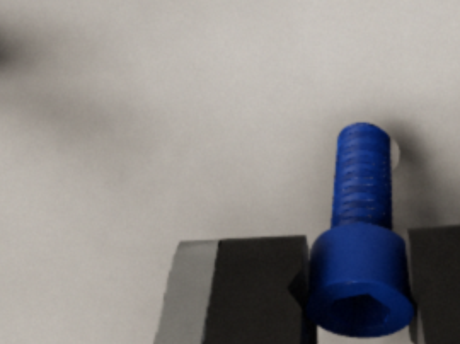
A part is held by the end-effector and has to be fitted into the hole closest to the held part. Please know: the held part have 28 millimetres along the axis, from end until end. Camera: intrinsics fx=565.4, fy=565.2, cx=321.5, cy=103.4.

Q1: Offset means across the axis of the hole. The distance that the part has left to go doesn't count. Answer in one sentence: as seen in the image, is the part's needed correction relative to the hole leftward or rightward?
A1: Its needed correction is rightward.
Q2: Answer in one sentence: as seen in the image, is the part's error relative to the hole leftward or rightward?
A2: Its error is leftward.
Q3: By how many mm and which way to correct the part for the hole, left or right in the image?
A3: 0.7 mm right
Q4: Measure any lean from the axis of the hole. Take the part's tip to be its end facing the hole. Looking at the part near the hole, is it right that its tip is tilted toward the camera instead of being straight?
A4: Yes
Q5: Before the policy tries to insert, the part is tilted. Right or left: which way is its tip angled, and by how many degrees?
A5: Right, 11 degrees
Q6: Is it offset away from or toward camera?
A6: Toward
